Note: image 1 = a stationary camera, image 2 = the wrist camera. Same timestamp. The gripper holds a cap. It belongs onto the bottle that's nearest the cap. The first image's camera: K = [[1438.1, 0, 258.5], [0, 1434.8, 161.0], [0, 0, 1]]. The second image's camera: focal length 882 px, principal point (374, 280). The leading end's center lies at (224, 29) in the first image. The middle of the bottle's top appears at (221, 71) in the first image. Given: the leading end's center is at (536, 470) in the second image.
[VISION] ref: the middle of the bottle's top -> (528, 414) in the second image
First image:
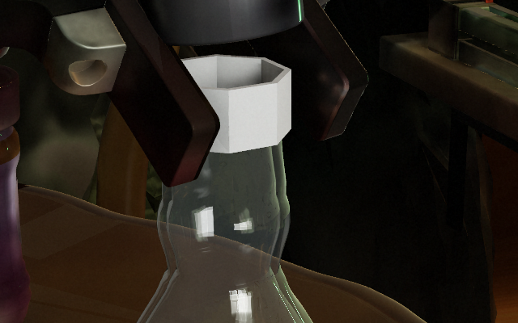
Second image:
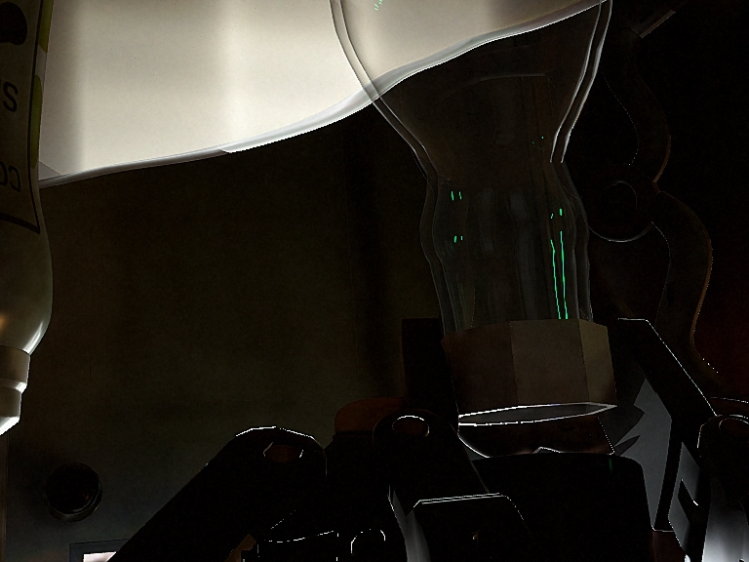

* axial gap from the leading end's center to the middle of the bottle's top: 9.4 mm
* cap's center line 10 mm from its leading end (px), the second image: (541, 530)
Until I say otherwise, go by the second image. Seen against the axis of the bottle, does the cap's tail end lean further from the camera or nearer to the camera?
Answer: nearer
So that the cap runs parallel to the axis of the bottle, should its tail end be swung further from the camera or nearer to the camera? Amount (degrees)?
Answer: further, 7°
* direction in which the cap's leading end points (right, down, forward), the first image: [0.12, 0.96, 0.26]
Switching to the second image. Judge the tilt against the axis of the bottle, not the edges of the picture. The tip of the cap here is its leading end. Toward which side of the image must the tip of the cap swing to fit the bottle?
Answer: Left
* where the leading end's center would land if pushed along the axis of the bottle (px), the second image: (529, 415)
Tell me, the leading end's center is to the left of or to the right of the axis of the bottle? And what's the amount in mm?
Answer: right, 0.3 mm
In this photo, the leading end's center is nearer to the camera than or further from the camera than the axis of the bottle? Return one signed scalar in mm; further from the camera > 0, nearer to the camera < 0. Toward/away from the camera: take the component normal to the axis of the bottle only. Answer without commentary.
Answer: 0.7
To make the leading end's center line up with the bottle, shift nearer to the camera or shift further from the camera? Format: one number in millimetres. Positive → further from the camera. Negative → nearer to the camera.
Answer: -0.7
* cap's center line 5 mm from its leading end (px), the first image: (221, 6)
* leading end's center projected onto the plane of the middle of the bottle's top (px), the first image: (225, 71)
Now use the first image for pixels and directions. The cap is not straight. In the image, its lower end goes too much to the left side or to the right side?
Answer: right
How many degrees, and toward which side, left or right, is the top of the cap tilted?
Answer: 6 degrees, left
